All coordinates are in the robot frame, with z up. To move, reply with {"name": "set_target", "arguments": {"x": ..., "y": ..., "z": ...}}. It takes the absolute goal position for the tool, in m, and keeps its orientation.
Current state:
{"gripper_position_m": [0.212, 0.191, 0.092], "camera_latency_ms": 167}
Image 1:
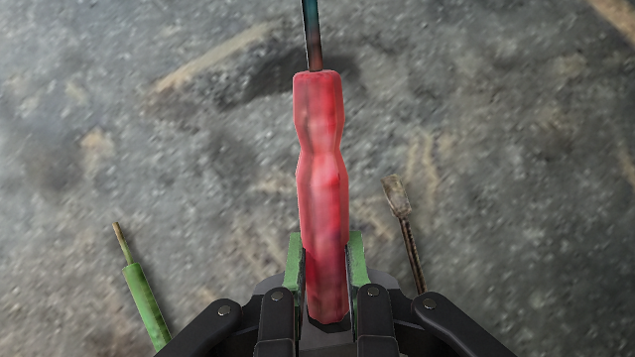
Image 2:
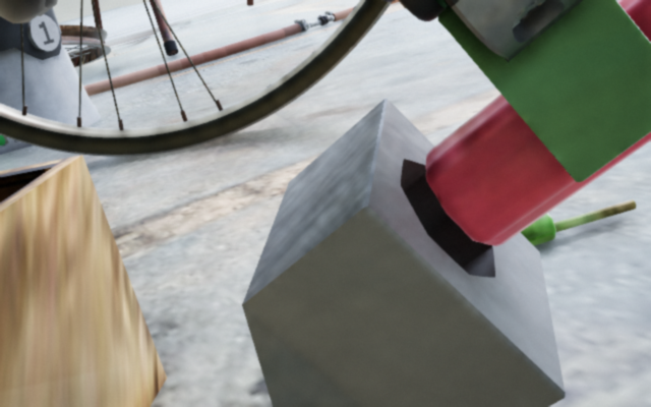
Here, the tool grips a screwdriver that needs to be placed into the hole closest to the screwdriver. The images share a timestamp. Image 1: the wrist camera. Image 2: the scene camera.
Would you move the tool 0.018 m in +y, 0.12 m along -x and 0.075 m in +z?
{"name": "set_target", "arguments": {"x": 0.092, "y": 0.209, "z": 0.167}}
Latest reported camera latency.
167 ms
